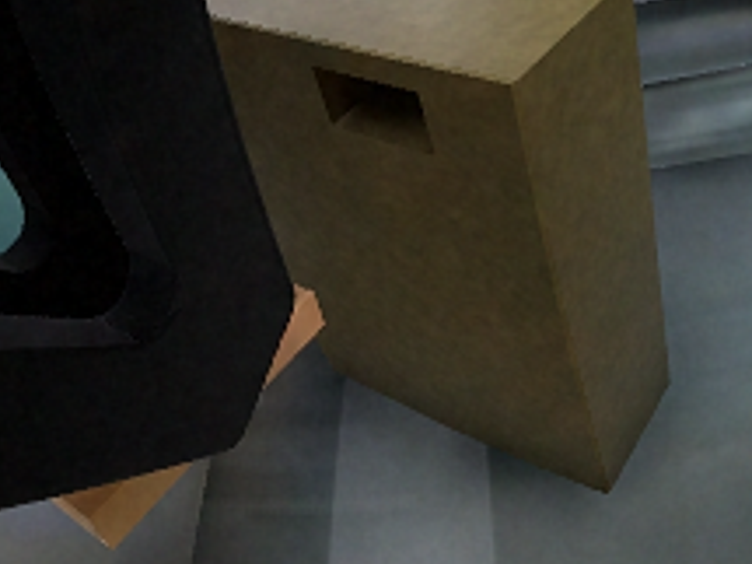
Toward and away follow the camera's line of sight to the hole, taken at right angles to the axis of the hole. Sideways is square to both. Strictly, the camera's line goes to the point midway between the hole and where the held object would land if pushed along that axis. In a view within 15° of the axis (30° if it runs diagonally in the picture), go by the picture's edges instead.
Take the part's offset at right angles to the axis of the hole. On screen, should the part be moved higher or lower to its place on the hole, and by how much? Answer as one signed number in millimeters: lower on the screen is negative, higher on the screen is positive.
+6.5 mm

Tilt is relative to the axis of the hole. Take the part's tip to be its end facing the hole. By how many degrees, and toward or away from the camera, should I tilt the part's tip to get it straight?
11 degrees, toward the camera.

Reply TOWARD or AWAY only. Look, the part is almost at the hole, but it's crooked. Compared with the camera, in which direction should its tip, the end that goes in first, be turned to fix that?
TOWARD

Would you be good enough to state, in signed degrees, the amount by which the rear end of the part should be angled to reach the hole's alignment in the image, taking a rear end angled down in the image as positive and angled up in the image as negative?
+2°

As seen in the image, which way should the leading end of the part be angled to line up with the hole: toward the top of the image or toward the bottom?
top

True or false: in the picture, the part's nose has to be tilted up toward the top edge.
True
